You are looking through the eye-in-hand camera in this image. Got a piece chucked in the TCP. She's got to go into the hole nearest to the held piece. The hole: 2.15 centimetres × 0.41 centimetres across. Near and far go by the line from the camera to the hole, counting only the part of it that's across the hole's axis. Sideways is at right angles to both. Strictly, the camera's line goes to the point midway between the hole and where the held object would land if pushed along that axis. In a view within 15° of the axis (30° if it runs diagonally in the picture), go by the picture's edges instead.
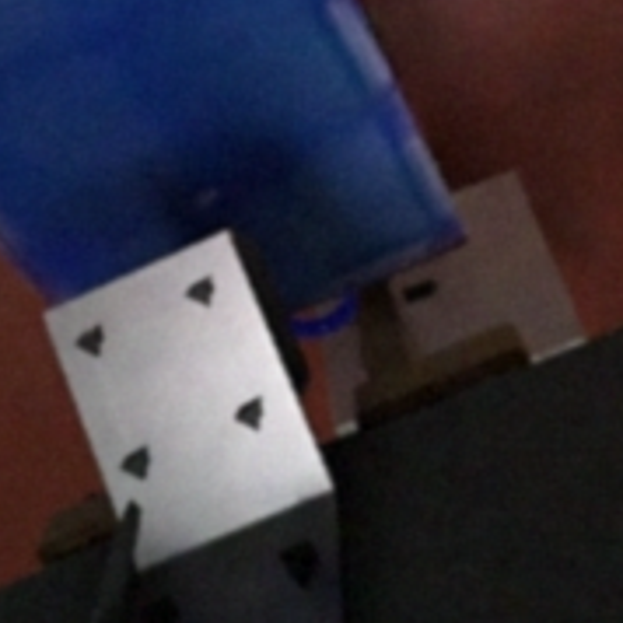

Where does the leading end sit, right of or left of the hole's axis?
Left
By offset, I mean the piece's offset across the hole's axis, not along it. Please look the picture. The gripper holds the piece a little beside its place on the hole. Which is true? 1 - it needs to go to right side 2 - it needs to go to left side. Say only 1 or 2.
1
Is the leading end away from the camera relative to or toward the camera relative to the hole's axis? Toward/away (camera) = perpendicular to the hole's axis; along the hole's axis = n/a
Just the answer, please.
Toward
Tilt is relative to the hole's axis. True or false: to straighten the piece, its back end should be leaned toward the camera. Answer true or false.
true
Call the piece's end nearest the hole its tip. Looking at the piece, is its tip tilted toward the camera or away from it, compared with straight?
toward
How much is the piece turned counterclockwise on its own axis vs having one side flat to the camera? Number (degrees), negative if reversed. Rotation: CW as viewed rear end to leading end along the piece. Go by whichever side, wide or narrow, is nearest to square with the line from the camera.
-19
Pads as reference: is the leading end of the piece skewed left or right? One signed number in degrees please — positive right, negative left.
-2
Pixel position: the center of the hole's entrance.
(389, 302)
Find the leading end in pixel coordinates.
(330, 329)
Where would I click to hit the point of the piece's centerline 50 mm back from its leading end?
(233, 185)
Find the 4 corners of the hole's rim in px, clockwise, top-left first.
(346, 310), (428, 280), (433, 294), (349, 325)
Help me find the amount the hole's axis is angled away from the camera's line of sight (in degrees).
37°
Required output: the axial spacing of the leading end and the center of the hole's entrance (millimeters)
17.2 mm
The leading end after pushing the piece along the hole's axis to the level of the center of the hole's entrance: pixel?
(357, 369)
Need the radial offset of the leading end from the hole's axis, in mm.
17.5 mm
